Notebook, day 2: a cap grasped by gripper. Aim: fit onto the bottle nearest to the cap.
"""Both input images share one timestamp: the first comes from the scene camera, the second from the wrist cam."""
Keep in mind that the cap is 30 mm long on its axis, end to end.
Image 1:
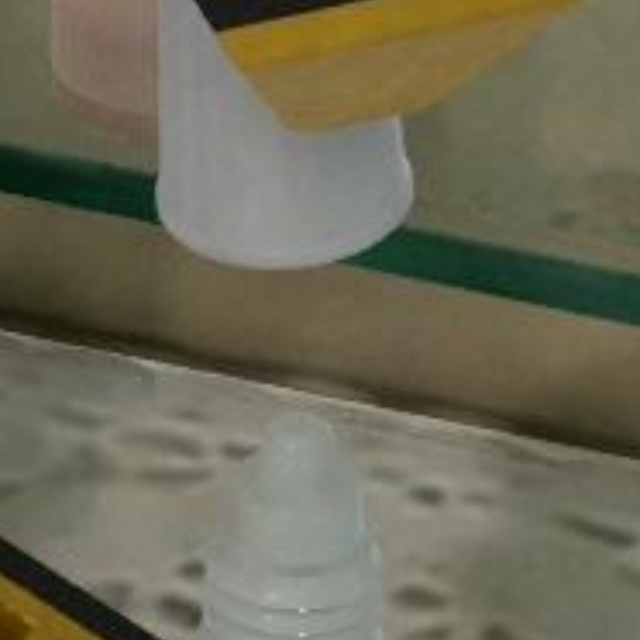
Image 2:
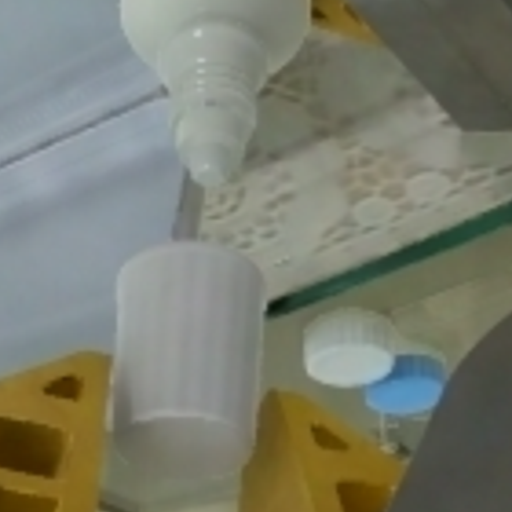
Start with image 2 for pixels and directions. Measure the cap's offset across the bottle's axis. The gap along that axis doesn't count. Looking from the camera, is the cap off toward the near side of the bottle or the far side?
Near side
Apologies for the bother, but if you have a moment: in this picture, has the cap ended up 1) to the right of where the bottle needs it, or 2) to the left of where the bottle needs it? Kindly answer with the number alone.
2
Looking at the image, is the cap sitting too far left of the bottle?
Yes
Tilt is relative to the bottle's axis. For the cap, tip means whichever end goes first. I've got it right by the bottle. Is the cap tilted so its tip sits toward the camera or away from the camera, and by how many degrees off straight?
Tip away from the camera, 6°
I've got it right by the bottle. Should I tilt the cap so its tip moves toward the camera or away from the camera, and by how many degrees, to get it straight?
Tip toward the camera, 6°
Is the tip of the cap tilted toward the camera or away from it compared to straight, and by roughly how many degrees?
Away from the camera, 6°
